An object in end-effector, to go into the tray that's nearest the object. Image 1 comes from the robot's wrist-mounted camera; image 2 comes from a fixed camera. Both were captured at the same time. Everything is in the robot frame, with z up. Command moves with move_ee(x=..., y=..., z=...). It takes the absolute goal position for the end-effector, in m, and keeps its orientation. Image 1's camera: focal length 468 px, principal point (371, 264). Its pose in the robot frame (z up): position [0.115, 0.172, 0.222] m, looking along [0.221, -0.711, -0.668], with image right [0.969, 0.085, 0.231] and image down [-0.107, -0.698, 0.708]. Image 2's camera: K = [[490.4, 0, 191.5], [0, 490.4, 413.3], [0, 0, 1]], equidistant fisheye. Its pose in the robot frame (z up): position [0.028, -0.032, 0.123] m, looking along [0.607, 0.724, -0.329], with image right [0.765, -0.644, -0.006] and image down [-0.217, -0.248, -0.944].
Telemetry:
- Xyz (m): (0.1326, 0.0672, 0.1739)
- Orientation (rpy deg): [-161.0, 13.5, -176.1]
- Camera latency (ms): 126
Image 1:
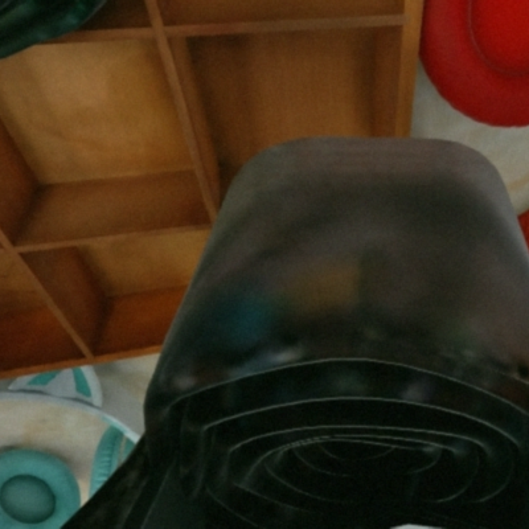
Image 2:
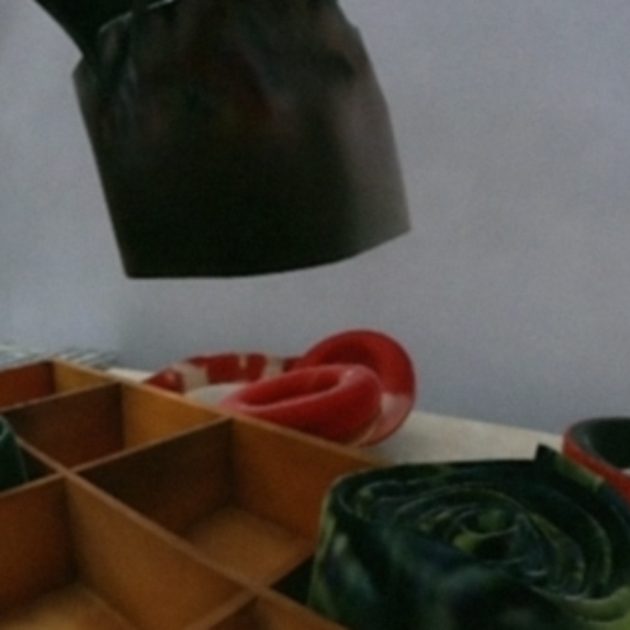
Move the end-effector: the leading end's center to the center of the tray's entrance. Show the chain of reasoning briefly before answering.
Now at (0.1326, 0.0672, 0.1739)
Move by (-0.0107, -0.0009, -0.0744)
x: 0.1326 - 0.0107 = 0.1219
y: 0.0672 - 0.0009 = 0.0663
z: 0.1739 - 0.0744 = 0.0995
So: move_ee(x=0.1219, y=0.0663, z=0.0995)
